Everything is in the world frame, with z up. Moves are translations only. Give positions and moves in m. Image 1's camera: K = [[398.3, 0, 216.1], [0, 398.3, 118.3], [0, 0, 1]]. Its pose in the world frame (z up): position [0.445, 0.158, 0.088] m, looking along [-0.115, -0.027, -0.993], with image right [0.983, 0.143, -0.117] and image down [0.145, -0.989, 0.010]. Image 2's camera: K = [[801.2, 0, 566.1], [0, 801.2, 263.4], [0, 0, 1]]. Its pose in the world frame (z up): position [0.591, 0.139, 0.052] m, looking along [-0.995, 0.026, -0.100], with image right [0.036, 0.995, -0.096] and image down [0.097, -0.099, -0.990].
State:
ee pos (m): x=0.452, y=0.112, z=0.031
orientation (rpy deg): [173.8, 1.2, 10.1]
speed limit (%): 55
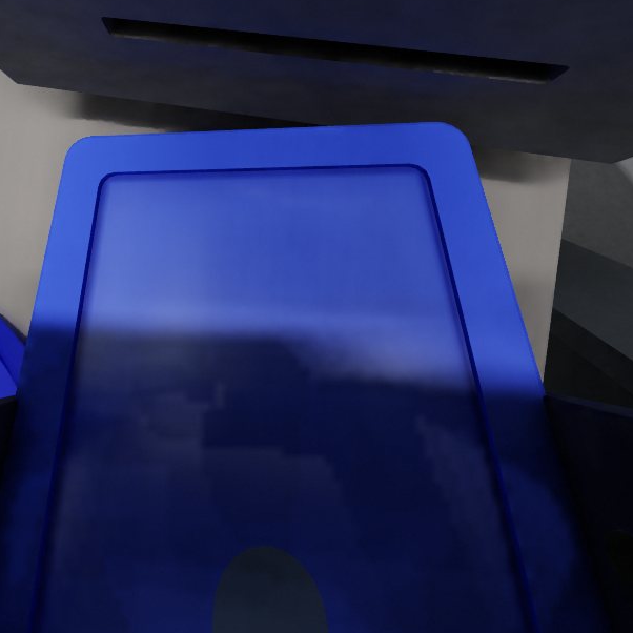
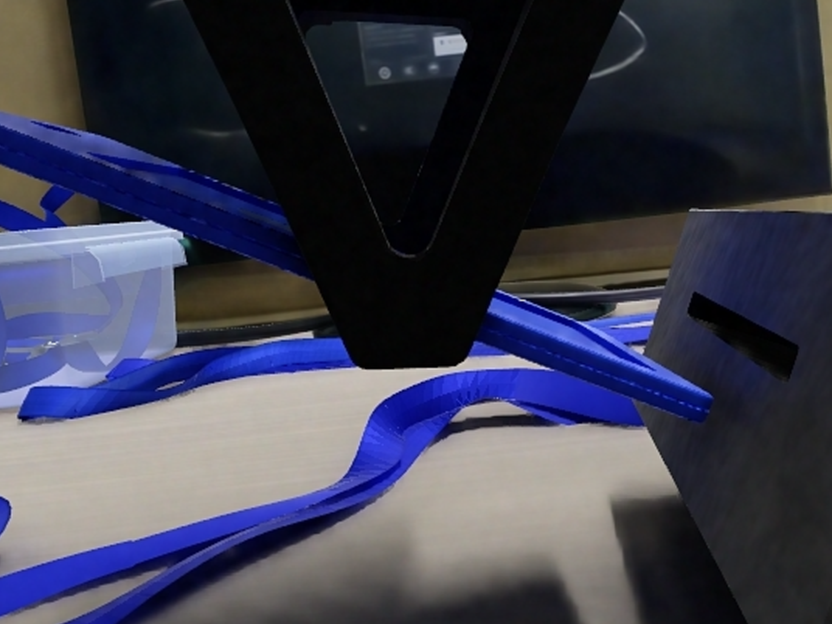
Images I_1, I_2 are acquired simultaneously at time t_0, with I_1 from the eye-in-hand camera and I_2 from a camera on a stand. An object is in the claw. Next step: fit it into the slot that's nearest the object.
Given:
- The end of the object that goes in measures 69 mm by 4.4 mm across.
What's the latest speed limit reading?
55%
